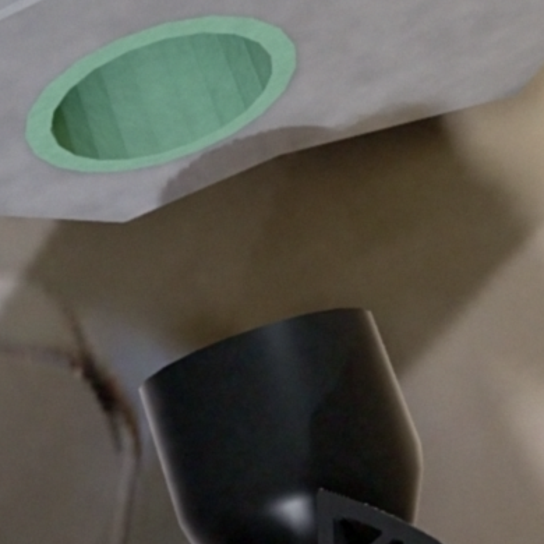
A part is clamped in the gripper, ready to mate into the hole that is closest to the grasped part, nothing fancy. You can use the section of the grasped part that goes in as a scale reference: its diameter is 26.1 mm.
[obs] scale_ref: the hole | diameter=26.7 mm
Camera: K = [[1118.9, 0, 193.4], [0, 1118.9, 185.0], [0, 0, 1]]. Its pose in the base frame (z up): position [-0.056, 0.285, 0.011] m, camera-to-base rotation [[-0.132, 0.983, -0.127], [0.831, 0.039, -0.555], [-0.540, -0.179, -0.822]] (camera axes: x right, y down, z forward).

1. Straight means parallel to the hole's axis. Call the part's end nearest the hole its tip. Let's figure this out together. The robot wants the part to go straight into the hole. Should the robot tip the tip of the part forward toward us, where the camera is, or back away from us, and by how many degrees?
Back away from us, 3 degrees.
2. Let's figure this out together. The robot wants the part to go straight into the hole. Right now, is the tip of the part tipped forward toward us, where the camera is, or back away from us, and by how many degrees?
Forward toward us, 3 degrees.
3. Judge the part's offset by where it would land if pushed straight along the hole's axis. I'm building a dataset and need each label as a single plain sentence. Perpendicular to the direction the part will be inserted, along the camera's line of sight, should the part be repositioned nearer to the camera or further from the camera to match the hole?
It should be repositioned nearer to the camera.
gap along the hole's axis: 31.0 mm
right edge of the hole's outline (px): (273, 62)
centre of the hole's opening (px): (163, 101)
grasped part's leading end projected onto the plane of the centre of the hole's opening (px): (170, 112)
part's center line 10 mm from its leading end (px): (286, 443)
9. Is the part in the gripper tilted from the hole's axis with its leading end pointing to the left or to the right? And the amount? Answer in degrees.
1 deg right
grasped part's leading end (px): (255, 354)
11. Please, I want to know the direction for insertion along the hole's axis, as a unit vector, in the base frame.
[-0.86, -0.50, 0.00]
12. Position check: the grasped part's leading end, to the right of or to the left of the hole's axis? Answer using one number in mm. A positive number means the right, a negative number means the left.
0.3
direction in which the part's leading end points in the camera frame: [-0.30, -0.89, 0.33]
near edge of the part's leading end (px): (247, 330)
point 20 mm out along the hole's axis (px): (217, 254)
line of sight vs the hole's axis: 62 deg
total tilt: 3 deg
